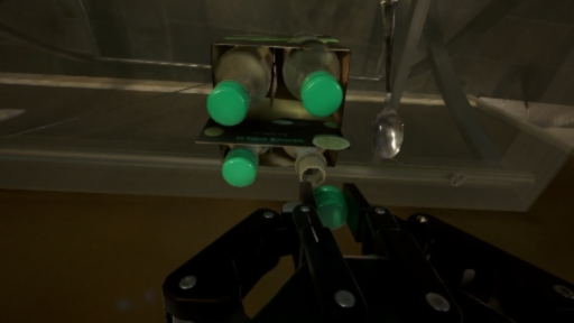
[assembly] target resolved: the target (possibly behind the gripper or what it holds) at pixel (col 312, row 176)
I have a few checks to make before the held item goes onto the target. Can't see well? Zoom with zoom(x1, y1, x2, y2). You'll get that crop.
zoom(270, 120, 390, 240)
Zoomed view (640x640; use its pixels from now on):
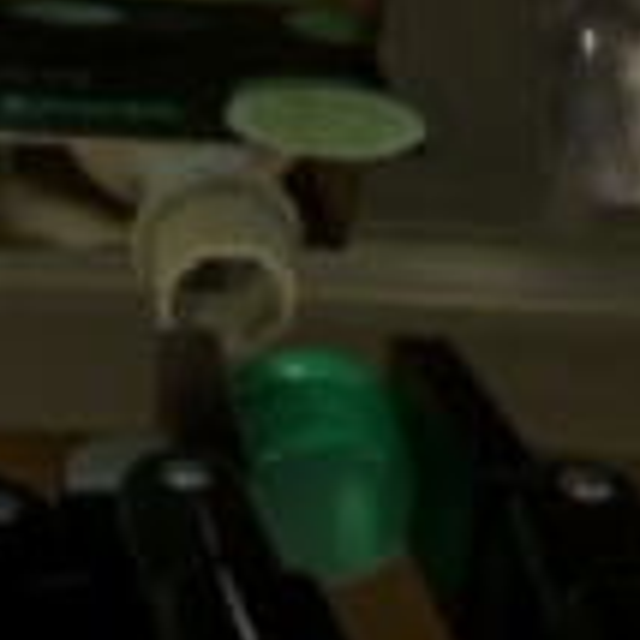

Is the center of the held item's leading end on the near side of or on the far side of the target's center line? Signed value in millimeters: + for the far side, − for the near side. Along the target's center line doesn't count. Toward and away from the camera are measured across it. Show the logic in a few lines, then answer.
Leading end at (294, 423), target at (226, 303)
Gap along the axis ≈ 21.9 mm
Pushed straight on, it lands at (271, 322)
Its miss has a component of 26.7 px to the far side
Scale that way ≈ 5.61 px/mm
Offset = 26.7 / 5.61 = 4.8 mm
So: 4.8
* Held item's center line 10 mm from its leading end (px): (305, 479)
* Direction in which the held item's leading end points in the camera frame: [-0.01, -0.55, 0.83]
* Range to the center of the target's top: 18.6 cm
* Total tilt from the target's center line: 1°
